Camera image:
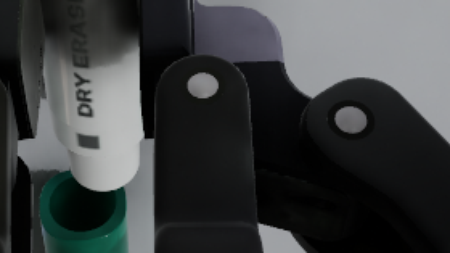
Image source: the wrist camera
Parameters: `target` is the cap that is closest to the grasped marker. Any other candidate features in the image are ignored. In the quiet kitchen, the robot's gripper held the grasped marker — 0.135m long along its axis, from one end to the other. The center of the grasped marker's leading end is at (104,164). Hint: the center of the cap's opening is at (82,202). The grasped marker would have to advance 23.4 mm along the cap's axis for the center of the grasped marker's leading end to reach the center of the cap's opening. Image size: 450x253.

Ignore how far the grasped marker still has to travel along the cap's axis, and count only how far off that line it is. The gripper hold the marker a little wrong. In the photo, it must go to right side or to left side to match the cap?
Left side

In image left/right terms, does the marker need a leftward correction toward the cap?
Yes
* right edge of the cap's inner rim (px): (116,198)
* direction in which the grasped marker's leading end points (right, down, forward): [-0.03, 0.73, 0.68]

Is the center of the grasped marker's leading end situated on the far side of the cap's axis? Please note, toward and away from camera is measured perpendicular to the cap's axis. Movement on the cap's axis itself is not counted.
no
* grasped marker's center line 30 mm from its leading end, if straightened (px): (97,59)
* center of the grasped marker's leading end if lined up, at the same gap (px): (75,133)
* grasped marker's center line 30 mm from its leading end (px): (96,58)
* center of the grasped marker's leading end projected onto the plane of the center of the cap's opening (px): (110,232)
